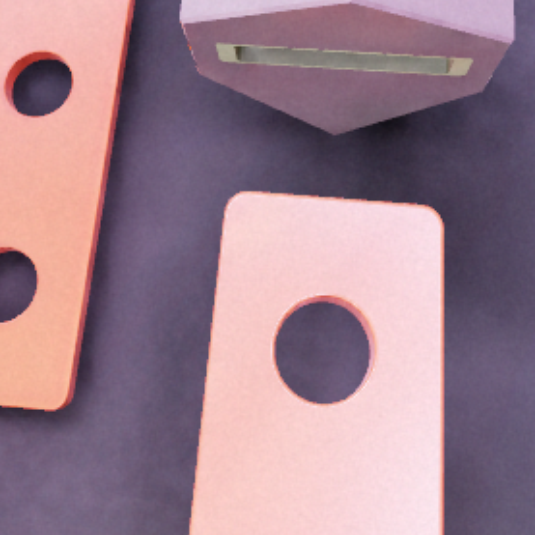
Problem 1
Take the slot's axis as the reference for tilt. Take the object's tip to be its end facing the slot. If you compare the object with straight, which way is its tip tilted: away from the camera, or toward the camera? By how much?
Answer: Away from the camera, 4 degrees

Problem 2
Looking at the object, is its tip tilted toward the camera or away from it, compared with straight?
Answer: away

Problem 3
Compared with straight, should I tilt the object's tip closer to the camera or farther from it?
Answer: Closer to the camera.

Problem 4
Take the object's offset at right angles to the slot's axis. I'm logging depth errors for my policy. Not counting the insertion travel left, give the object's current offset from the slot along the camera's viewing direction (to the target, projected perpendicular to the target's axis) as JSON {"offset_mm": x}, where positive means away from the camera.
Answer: {"offset_mm": -4}

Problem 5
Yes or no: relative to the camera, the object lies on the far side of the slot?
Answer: No
